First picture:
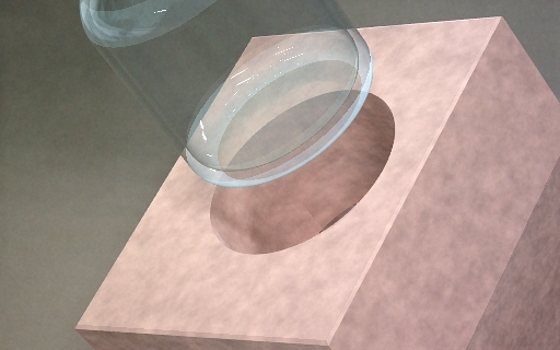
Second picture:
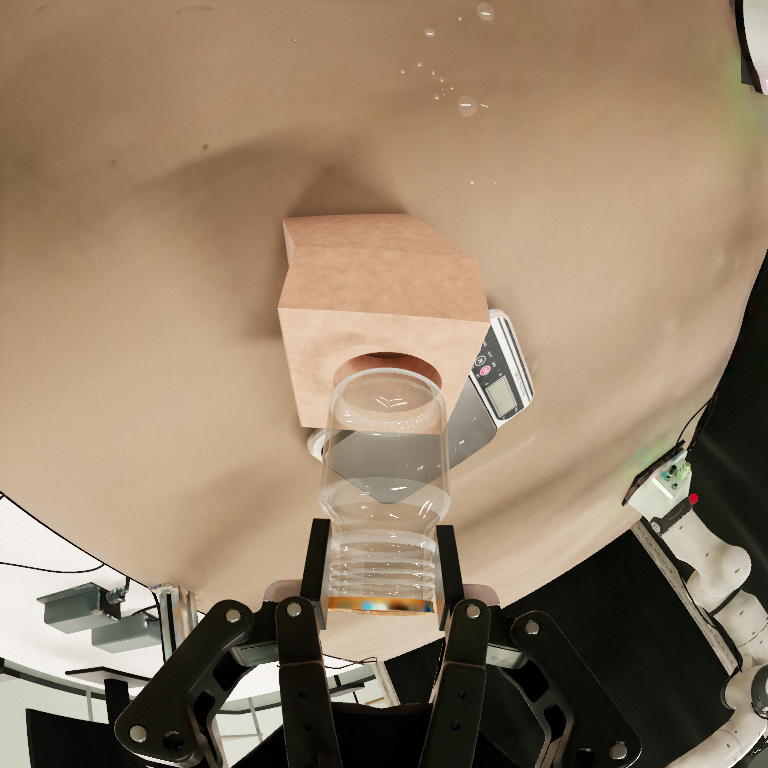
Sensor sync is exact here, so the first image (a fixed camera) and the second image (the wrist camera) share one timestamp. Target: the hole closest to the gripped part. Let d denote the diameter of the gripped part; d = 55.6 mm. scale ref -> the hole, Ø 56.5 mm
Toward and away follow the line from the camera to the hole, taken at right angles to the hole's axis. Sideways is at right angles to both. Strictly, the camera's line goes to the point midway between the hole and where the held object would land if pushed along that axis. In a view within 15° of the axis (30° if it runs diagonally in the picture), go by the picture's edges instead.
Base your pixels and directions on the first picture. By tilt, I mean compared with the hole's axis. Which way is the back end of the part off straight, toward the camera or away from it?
Away from the camera, by 3°.

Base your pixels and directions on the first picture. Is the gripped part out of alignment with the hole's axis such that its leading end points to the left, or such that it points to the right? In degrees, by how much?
Left, 1°

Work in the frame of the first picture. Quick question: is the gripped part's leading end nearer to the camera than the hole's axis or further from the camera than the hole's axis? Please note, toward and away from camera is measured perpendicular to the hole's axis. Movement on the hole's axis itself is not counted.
Further

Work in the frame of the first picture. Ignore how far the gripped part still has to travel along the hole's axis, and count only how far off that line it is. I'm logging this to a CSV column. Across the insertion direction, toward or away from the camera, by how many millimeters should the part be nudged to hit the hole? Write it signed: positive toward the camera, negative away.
4.1
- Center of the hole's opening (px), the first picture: (300, 169)
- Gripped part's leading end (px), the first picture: (288, 119)
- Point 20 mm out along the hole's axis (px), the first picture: (260, 119)
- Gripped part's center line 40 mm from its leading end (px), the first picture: (205, 6)
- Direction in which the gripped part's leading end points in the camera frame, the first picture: [0.52, 0.68, 0.51]
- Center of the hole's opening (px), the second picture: (387, 385)
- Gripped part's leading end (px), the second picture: (388, 398)
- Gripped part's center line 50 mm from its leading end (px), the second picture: (384, 496)
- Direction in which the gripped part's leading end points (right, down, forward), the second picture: [0.04, -0.80, 0.59]
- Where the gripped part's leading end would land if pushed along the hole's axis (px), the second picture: (388, 378)
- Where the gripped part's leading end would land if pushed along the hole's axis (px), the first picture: (312, 149)
